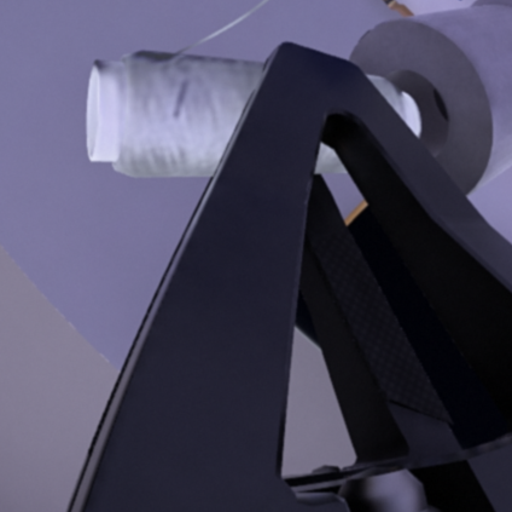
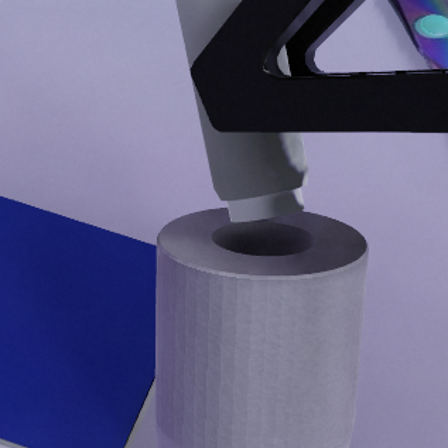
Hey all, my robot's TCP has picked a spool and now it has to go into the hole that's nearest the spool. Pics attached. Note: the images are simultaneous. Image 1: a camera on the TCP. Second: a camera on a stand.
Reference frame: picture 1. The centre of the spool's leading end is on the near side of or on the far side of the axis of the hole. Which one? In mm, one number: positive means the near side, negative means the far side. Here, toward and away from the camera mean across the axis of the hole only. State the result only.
0.1

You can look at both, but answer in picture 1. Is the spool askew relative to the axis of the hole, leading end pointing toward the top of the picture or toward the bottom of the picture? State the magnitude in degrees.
Down, 18.3°

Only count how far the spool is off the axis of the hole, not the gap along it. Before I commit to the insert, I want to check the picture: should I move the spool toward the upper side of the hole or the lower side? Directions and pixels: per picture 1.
Move it toward the upper side in the picture.

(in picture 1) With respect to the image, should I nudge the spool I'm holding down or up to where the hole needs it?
up
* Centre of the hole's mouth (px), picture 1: (409, 116)
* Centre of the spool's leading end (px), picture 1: (395, 126)
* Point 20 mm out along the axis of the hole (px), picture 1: (339, 145)
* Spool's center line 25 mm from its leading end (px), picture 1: (287, 120)
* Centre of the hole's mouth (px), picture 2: (263, 238)
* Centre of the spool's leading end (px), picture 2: (267, 215)
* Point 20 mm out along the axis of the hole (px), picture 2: (268, 138)
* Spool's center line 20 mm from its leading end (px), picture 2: (247, 112)
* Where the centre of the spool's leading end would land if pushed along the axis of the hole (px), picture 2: (266, 239)
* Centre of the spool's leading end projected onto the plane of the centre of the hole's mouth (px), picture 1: (410, 120)
